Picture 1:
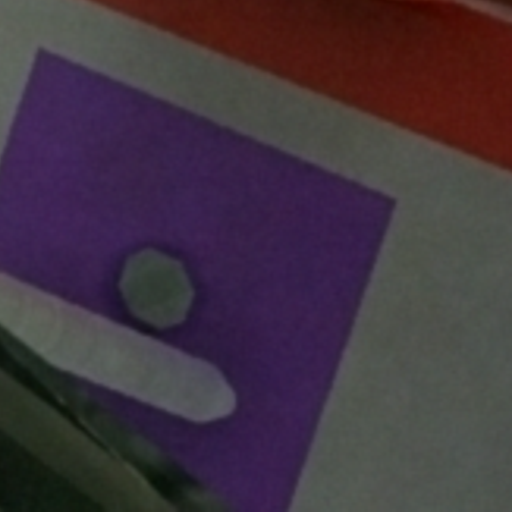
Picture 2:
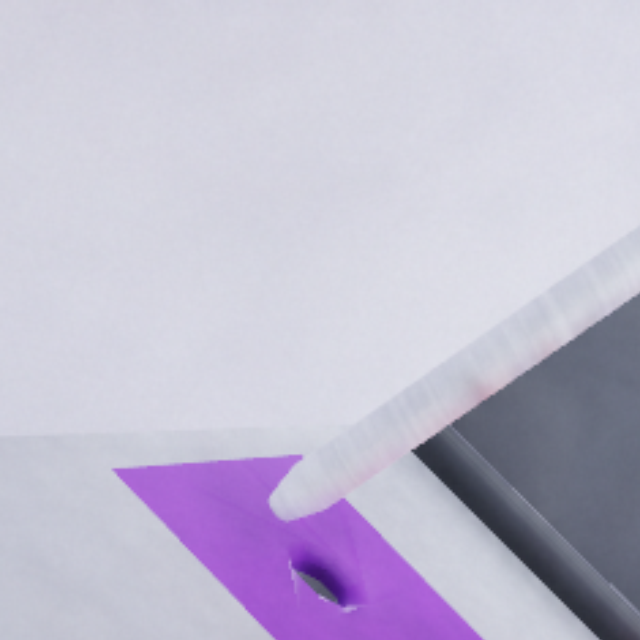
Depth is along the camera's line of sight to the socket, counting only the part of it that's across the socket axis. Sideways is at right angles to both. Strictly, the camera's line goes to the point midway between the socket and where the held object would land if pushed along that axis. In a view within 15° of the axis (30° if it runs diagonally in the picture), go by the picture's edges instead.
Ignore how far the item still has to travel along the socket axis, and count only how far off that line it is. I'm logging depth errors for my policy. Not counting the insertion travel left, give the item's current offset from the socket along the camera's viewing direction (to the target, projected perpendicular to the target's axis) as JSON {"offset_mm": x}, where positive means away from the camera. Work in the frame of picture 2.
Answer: {"offset_mm": -7.8}

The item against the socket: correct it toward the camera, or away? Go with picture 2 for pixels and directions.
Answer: away

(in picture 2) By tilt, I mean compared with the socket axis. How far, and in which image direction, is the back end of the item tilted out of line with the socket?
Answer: 17° to the right

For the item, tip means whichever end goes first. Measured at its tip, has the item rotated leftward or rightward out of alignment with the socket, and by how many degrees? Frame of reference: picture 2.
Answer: Leftward, 17°

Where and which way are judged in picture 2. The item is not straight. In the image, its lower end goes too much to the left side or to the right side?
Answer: left

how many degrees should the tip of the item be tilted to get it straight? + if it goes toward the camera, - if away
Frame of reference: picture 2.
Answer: -14°

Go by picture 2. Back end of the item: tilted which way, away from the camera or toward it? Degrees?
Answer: Away from the camera, 14°

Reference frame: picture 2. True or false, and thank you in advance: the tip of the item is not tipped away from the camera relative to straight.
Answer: True

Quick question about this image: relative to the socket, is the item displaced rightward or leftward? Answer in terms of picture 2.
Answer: It's displaced leftward.

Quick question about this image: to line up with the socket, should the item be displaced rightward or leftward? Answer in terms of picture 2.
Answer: It should be displaced rightward.

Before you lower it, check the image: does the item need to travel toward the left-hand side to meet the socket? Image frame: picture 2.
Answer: No
